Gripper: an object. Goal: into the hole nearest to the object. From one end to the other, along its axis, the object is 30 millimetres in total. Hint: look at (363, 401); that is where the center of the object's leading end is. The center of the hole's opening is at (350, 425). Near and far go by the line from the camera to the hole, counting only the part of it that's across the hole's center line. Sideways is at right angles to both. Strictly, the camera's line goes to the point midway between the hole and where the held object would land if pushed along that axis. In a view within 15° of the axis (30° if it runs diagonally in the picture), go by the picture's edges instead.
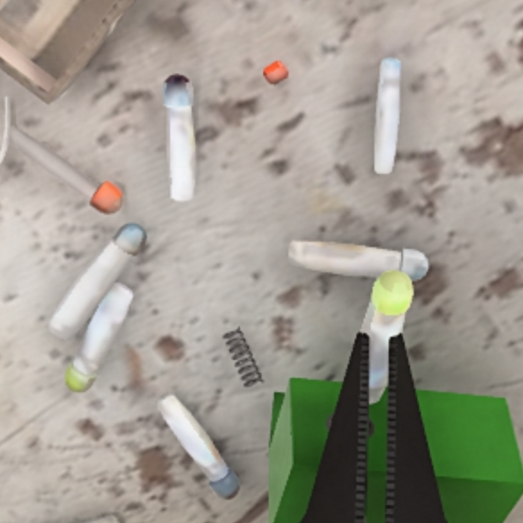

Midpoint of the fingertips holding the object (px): (380, 316)
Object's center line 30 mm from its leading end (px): (395, 276)
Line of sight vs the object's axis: 37°
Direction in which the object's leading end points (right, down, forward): [-0.09, 0.72, 0.69]
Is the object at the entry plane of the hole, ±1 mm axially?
No
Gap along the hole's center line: 4 mm
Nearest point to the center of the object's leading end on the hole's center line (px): (355, 412)
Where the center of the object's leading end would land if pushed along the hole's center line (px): (358, 414)
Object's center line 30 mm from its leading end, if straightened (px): (412, 277)
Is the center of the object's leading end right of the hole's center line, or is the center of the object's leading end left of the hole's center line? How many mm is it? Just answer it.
Right, 1 mm
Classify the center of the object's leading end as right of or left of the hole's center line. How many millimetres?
Right, 1 mm
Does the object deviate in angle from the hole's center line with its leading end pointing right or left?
Right
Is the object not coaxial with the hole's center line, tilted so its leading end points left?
No
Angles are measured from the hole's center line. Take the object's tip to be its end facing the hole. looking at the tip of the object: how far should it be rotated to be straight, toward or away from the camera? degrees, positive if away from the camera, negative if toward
-2°
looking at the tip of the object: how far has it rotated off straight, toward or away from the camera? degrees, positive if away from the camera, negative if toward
+2°
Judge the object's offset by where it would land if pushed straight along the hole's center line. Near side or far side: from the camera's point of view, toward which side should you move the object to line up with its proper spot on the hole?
Near side
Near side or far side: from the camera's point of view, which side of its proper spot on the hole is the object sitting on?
Far side
